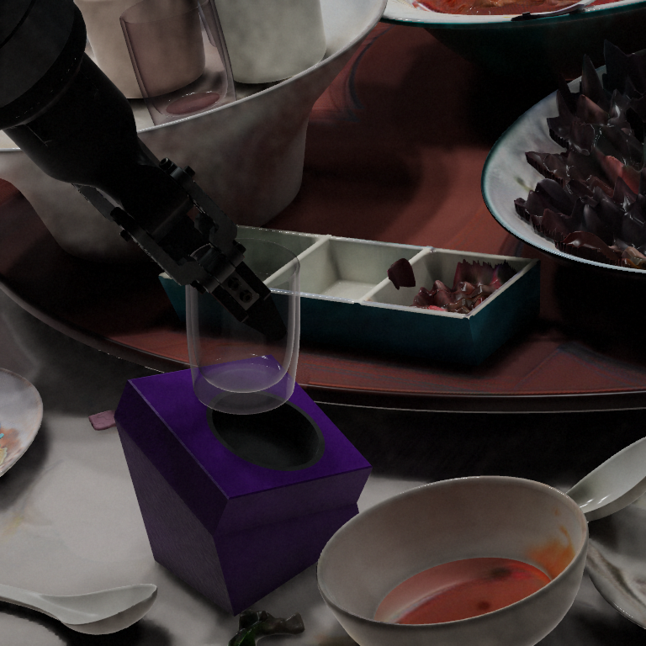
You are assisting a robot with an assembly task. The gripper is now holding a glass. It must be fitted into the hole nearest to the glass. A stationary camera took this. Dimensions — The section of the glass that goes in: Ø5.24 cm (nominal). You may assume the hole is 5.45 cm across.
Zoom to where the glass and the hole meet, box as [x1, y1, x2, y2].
[60, 280, 350, 570]
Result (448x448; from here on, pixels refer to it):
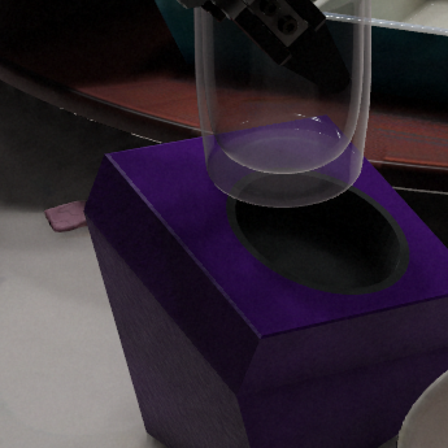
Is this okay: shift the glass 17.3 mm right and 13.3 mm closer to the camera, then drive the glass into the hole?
Not yet. Tilt the glass's tail end 19 degrees right, pivoting on its leading end. Then make that move, and slide it straight in.
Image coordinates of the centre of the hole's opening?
(318, 230)
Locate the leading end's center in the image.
(284, 167)
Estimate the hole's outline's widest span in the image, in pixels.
174
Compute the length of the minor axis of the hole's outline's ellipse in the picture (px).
101
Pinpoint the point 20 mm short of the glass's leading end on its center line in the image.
(283, 113)
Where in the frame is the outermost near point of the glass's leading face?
(266, 208)
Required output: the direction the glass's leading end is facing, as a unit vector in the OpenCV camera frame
[-0.01, 0.86, 0.50]
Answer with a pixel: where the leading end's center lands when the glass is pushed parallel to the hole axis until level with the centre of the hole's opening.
(276, 186)
